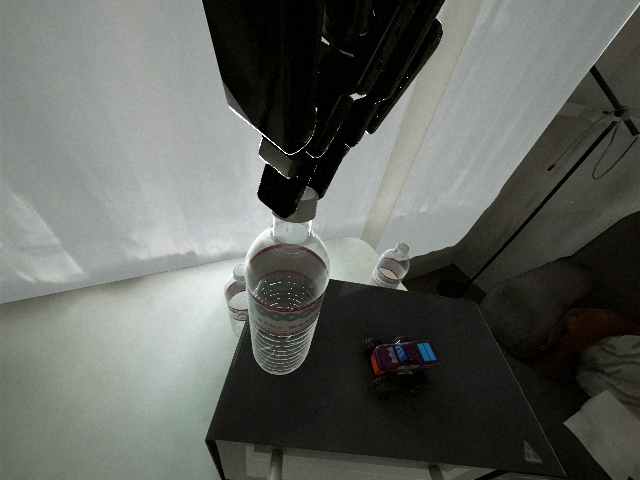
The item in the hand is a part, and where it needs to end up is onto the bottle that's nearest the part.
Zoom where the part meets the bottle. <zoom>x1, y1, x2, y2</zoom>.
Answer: <zoom>230, 170, 330, 270</zoom>
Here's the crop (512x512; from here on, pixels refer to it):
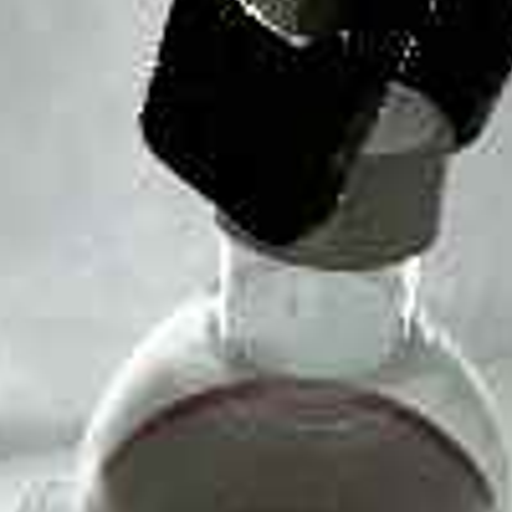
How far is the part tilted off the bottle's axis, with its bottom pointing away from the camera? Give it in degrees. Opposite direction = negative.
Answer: -7
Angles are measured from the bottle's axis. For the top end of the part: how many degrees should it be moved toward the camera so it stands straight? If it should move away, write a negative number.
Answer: +7°
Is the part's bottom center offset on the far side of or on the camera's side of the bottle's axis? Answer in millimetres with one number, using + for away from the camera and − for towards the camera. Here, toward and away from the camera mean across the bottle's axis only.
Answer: 0.9
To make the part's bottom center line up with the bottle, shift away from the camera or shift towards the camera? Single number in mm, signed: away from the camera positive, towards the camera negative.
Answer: -0.9
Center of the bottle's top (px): x=315, y=313
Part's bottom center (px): x=325, y=210
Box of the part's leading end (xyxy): [208, 157, 439, 271]
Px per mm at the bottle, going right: 7.9
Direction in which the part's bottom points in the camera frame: [-0.16, 0.81, 0.57]
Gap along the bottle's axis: 15.6 mm
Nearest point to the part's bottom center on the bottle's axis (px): x=325, y=214
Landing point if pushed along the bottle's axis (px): x=316, y=309
